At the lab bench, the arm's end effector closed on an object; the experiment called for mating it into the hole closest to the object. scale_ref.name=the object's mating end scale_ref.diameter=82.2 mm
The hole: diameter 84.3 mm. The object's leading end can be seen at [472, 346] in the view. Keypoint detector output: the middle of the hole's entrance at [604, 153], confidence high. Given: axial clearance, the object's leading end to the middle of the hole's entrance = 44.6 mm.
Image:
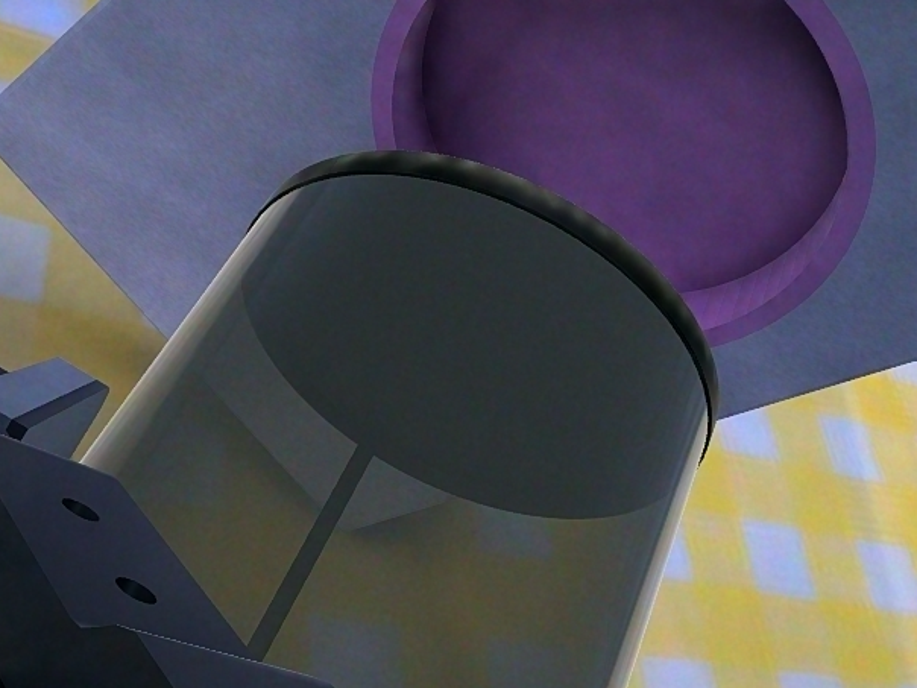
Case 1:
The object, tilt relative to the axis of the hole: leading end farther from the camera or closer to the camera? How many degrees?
closer, 10°

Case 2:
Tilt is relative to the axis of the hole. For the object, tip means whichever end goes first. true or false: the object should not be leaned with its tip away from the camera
false
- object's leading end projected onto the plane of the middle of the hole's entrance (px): [550, 206]
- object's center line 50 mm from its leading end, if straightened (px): [347, 570]

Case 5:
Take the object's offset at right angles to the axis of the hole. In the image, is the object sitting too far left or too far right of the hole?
Left

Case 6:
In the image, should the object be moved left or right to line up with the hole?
Right

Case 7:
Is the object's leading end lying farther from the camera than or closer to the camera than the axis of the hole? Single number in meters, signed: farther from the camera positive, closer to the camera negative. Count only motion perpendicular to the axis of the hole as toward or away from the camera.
+0.0160

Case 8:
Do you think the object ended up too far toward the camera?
No
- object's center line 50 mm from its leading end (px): [341, 602]
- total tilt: 11°
